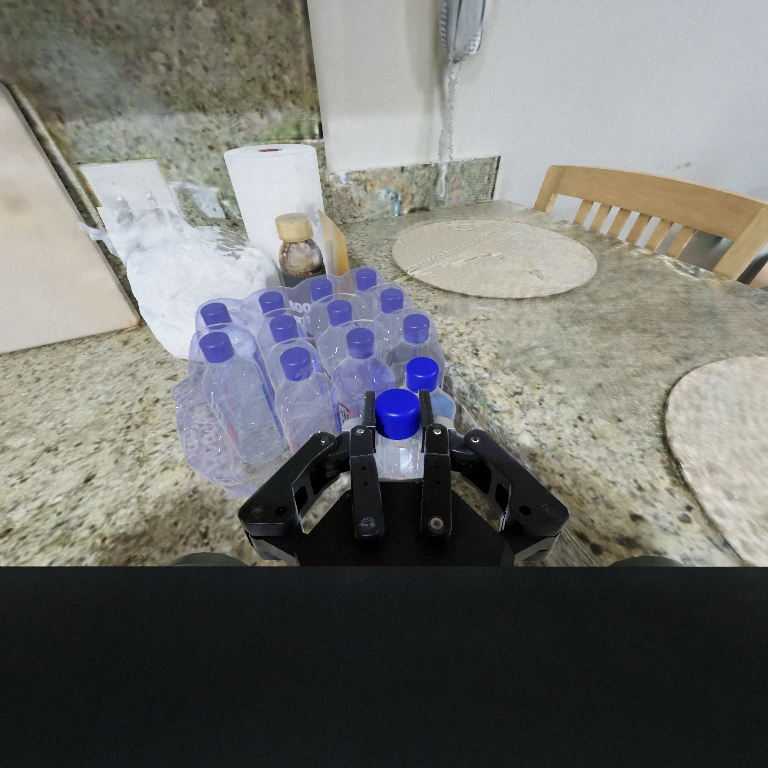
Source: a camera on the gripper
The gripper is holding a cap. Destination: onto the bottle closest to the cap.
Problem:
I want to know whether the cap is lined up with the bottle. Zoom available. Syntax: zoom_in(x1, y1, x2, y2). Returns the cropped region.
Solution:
zoom_in(350, 390, 450, 490)
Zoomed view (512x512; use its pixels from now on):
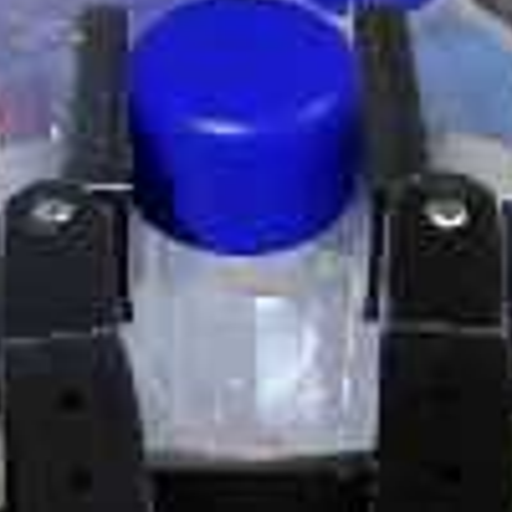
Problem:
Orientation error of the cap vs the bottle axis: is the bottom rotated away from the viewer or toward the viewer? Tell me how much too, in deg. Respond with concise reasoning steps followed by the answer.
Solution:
If it were straight, the cap would be seen about 39° from end-on
It's seen about 48° from end-on
Its rear end leans 48 - 39 = 9° away from the viewer, so its bottom points toward the viewer
=> Toward, 9°
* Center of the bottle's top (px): (226, 260)
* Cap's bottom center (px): (240, 176)
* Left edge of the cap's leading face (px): (126, 174)
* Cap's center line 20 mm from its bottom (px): (242, 52)
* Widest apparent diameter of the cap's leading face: 229 px
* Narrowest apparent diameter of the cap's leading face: 154 px
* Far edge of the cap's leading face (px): (241, 103)
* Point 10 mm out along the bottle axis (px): (226, 215)
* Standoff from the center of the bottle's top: 17.9 mm
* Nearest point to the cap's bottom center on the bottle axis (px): (227, 176)
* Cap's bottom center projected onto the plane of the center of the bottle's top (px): (239, 260)
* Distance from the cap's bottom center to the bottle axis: 1.8 mm
